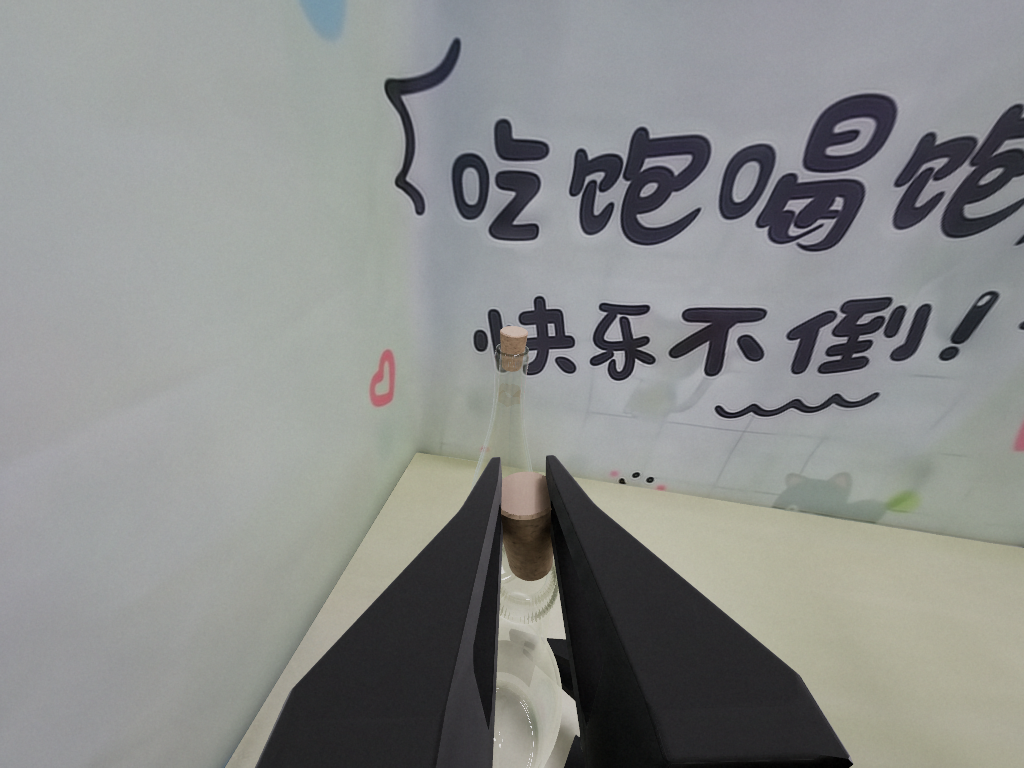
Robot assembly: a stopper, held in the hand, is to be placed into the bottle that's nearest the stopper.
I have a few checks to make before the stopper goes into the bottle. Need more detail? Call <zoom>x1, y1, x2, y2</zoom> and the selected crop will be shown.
<zoom>420, 450, 630, 660</zoom>
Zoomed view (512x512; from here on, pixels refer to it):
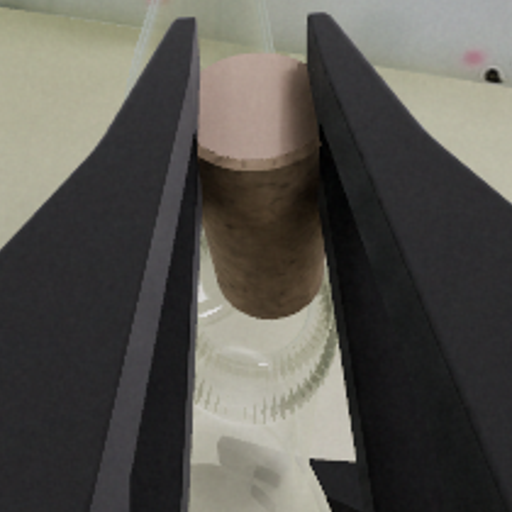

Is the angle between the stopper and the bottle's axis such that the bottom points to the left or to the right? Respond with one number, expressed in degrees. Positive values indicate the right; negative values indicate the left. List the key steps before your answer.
Bottom at (270, 271)
30 mm back along its center line: (256, 120)
If it were straight, that would be at (290, 148)
The difference has a component of 37.8 px to the left
At about 7.31 px/mm, that's 37.8 / 7.31 = 5.2 mm
Its tail end leans asin(5.2 / 30) = 10° that way, so its bottom points to the right
Answer: 10

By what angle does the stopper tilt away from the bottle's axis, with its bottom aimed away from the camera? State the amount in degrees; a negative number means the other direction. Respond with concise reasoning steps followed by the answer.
Bottom at (270, 271)
30 mm back along its center line: (256, 120)
If it were straight, that would be at (290, 148)
The difference has a component of 23.5 px further from the camera
At about 6.11 px/mm, that's 23.5 / 6.11 = 3.8 mm
Its tail end leans asin(3.8 / 30) = 7° that way, so its bottom points nearer to the camera
Answer: -7

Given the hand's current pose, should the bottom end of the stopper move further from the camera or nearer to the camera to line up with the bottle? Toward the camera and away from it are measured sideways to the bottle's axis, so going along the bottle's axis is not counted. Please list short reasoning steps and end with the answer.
Bottom at (270, 271), bottle at (252, 281)
Gap along the axis ≈ 12.7 mm
Pushed straight in, it lands at (263, 314)
Its miss has a component of 29.7 px nearer to the camera
Scale that way ≈ 6.13 px/mm
Offset = 29.7 / 6.13 = 4.8 mm
Answer: Further
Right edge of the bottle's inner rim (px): (317, 296)
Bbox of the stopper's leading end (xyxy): [216, 225, 324, 324]
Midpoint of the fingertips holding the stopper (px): (252, 47)
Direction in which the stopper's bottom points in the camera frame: [0.09, 0.92, 0.38]
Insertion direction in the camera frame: [-0.06, 0.85, 0.52]
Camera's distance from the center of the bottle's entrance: 14.9 cm
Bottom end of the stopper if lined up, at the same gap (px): (259, 238)
